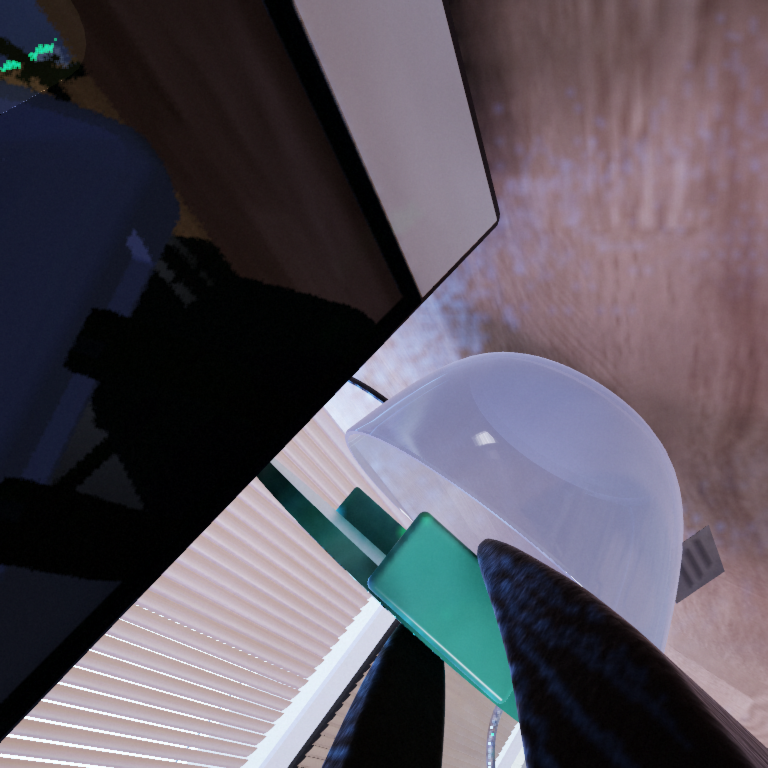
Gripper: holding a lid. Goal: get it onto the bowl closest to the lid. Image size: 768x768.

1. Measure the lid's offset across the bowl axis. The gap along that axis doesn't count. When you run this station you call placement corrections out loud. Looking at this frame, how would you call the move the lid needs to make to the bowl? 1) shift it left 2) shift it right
2
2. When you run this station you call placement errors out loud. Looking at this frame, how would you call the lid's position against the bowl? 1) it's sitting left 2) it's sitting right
1
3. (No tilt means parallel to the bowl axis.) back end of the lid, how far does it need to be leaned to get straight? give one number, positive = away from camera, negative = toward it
-3°
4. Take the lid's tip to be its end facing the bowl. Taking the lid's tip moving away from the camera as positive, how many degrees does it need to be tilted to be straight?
3°
